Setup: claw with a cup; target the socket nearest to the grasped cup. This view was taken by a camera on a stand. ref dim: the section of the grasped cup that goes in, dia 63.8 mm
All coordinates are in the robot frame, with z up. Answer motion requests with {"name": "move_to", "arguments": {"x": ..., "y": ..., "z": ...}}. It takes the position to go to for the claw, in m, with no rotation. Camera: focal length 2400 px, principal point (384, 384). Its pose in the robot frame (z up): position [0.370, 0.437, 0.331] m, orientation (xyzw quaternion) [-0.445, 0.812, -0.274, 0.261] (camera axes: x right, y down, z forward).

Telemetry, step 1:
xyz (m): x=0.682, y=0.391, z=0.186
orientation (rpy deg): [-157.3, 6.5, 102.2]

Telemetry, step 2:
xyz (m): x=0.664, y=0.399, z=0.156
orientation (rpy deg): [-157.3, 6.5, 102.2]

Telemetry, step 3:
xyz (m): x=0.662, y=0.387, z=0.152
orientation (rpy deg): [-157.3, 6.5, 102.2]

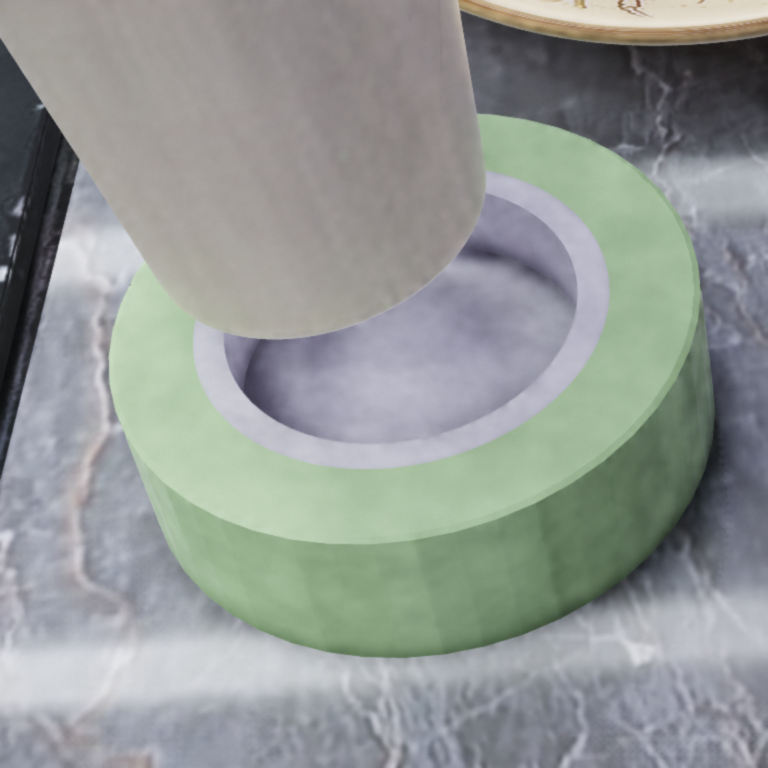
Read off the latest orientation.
[-157.3, 6.5, 102.2]

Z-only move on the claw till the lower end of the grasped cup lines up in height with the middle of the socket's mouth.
{"name": "move_to", "arguments": {"x": 0.662, "y": 0.387, "z": 0.134}}
